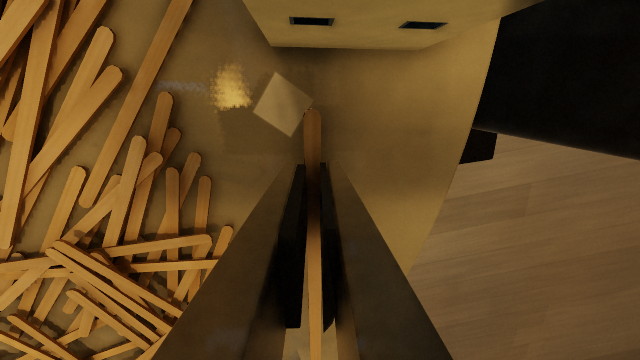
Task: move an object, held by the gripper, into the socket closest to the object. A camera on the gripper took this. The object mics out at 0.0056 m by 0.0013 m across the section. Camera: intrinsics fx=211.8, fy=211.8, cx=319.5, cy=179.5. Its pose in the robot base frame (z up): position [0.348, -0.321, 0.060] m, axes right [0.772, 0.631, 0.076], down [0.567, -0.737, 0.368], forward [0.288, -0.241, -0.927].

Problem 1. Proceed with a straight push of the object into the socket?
Not yet. Turn the object 9° counterclockwise, as seen from its tail end. Then push it straight in.

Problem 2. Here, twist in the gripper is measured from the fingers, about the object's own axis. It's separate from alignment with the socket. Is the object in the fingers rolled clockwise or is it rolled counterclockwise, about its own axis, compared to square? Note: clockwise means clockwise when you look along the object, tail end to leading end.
clockwise

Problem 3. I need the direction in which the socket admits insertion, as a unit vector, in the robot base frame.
[-0.63, 0.78, 0.00]

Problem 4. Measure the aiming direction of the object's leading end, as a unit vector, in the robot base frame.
[-0.63, 0.77, 0.01]

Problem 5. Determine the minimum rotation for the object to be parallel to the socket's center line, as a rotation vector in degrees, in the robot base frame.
[0, 0, -1]

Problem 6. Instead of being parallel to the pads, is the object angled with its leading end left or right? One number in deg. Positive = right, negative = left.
0

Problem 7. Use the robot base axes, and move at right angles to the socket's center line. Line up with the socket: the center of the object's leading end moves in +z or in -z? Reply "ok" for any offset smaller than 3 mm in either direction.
ok

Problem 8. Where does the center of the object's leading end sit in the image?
[311, 108]

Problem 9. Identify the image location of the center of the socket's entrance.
[311, 21]

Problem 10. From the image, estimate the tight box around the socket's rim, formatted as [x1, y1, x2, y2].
[293, 17, 330, 25]

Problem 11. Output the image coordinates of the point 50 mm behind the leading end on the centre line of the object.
[313, 241]

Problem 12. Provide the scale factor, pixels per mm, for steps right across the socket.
3.8

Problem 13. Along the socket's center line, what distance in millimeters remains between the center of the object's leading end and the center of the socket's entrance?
21.9 mm

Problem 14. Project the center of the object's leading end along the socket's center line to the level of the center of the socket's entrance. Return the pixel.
[311, 21]
